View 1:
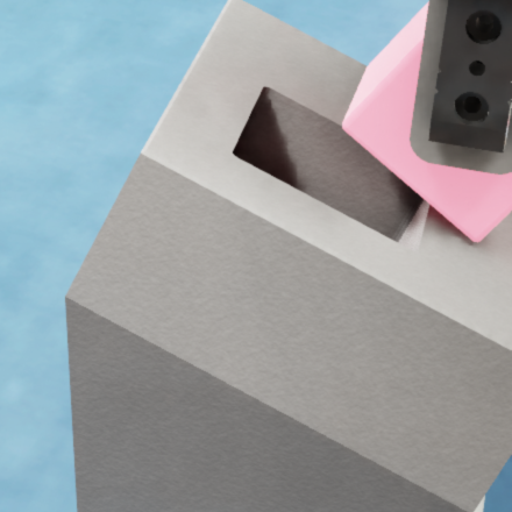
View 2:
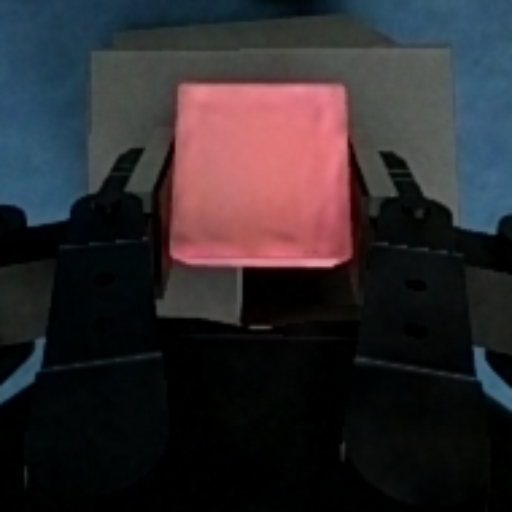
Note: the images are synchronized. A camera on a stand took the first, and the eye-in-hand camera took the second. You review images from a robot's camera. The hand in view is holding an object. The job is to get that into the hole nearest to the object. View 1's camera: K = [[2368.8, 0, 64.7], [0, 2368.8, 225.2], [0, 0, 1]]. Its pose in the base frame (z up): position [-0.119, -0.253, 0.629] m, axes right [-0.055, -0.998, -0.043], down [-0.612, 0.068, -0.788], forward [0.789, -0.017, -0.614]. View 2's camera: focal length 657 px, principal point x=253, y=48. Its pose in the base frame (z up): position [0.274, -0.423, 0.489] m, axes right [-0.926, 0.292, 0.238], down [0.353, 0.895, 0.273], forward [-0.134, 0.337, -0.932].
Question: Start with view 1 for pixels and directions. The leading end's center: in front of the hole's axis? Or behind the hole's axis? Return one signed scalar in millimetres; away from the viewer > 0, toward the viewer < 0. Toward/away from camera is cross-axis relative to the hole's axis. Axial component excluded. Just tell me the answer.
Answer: 14.8
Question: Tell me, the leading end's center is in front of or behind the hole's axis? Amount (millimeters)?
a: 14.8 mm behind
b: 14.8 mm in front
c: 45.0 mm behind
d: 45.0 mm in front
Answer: a
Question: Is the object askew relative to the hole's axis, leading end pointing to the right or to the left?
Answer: Left
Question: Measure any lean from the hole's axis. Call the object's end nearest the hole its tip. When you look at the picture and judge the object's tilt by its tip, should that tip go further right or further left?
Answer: The tip should go further right.
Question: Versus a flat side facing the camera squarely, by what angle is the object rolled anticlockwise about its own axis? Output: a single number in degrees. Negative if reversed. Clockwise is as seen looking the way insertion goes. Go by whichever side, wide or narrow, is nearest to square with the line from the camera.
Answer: 9
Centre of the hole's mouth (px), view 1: x=337, y=165
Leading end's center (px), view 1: x=418, y=154
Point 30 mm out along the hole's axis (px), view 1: x=410, y=39
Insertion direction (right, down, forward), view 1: [-0.41, 0.79, 0.45]
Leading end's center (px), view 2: x=260, y=191
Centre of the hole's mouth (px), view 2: x=314, y=244
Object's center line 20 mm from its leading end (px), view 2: x=261, y=179
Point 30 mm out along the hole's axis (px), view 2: x=324, y=268
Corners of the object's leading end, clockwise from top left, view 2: x=193, y=122, x=329, y=123, x=333, y=266, x=187, y=265
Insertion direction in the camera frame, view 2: [0.03, 0.13, 0.99]
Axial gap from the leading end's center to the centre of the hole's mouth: 4.8 mm
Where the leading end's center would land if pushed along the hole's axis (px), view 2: x=261, y=190
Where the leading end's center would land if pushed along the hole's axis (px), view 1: x=407, y=173
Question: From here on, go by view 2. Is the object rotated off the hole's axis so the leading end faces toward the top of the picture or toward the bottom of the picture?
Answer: Down
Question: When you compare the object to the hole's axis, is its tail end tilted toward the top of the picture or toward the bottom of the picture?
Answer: Up
